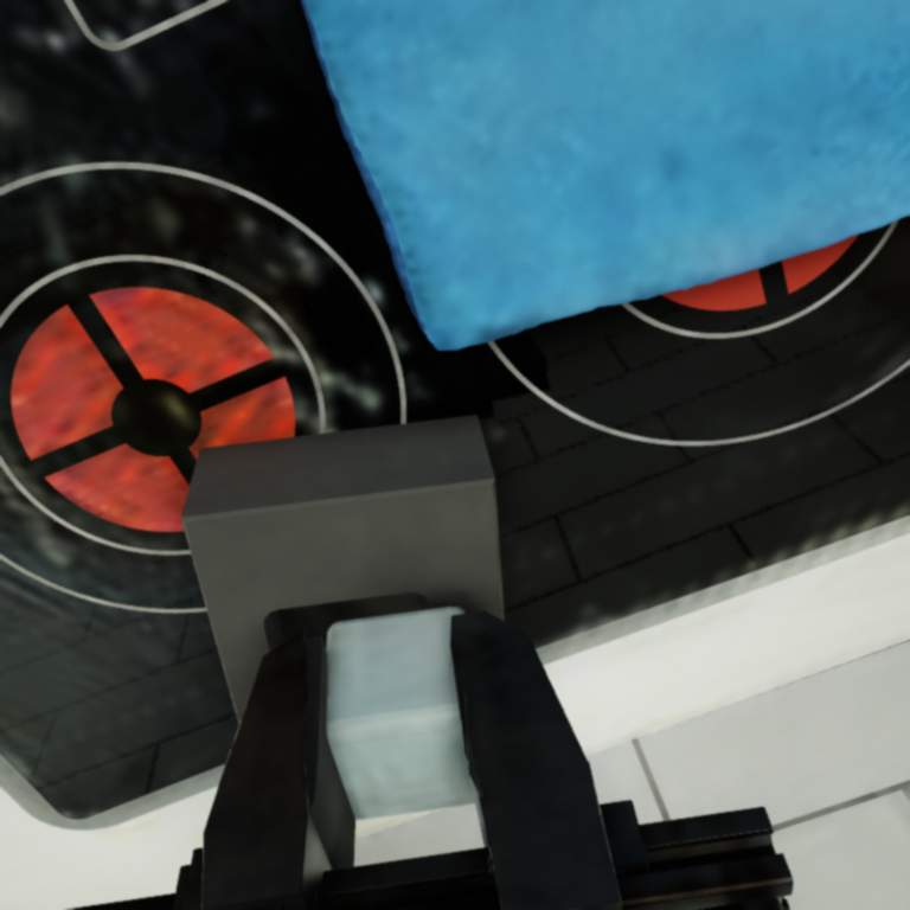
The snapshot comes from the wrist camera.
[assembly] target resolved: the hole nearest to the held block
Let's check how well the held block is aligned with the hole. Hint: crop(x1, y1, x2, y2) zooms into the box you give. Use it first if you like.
crop(200, 320, 650, 770)
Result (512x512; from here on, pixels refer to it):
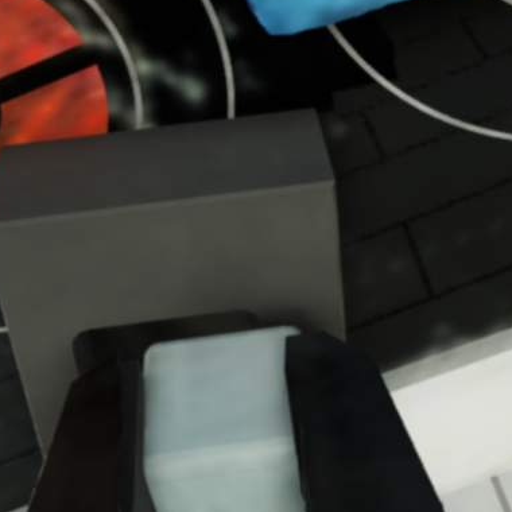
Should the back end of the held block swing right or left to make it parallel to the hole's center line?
Right
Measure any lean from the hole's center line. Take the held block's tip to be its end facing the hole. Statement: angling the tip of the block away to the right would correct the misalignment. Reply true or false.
false
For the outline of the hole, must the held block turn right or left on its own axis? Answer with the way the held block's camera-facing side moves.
Right
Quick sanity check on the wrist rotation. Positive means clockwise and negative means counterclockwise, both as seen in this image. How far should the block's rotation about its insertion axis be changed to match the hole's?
2°
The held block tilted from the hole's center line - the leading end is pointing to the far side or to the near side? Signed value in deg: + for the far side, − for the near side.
-5
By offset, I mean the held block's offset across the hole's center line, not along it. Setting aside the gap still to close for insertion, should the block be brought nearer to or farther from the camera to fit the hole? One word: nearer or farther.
farther
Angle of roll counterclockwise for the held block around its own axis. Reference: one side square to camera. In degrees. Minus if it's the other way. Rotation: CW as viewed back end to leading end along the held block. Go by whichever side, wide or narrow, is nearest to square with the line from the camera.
6
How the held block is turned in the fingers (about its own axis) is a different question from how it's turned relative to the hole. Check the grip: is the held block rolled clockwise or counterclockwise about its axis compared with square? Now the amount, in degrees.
Clockwise, 2°
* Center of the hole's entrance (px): x=176, y=390
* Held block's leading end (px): x=232, y=382
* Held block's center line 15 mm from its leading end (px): x=236, y=459
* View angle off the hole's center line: 43°
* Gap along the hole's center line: 4.5 mm
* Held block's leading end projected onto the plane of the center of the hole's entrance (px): x=231, y=363
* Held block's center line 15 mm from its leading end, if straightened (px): x=239, y=452
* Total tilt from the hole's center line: 6°
